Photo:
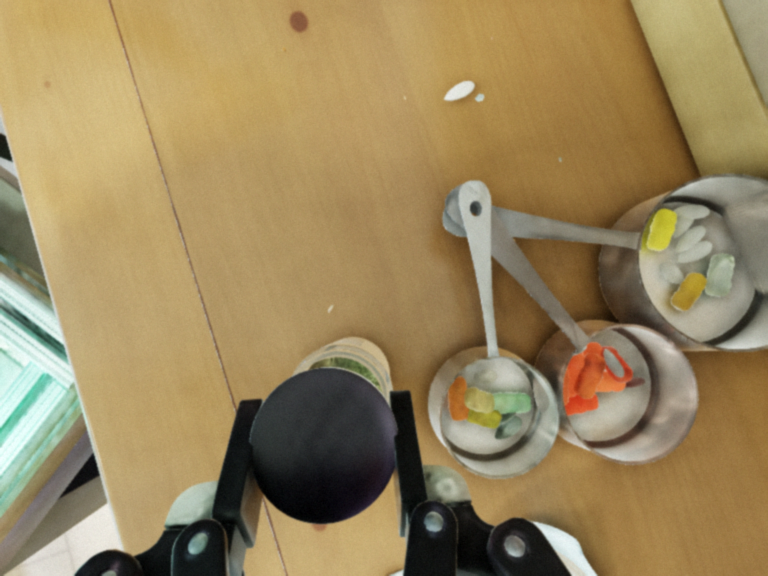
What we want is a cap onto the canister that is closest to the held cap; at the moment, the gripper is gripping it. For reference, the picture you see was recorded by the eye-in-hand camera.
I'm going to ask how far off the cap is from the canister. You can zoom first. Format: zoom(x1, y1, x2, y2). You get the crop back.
zoom(230, 270, 500, 540)
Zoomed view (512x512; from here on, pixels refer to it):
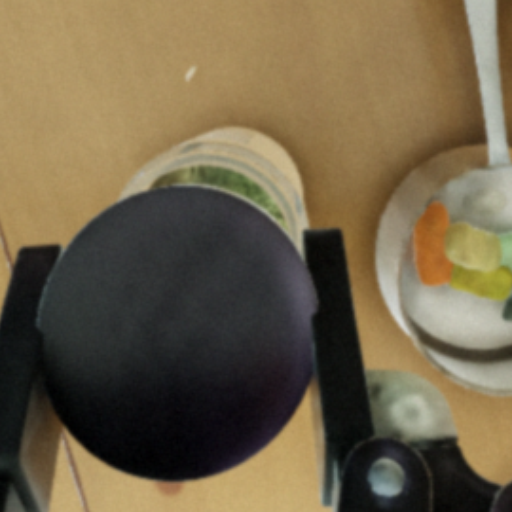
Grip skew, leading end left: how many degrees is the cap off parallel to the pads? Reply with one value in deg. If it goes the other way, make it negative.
-0.1
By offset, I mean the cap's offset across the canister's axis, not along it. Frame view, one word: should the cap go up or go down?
up
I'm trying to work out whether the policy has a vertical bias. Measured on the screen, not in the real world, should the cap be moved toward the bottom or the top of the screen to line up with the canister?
Top
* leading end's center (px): (185, 315)
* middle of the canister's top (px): (202, 256)
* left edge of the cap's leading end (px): (54, 316)
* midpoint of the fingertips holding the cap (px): (188, 263)
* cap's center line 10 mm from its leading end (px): (180, 327)
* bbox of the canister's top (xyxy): [102, 156, 301, 359]
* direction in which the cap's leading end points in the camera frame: [-0.05, 0.18, 0.98]
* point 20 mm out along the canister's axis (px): (188, 282)
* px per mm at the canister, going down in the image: 5.4
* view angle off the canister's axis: 13.0°
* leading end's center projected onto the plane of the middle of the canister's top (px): (195, 294)
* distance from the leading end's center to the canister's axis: 7.1 mm
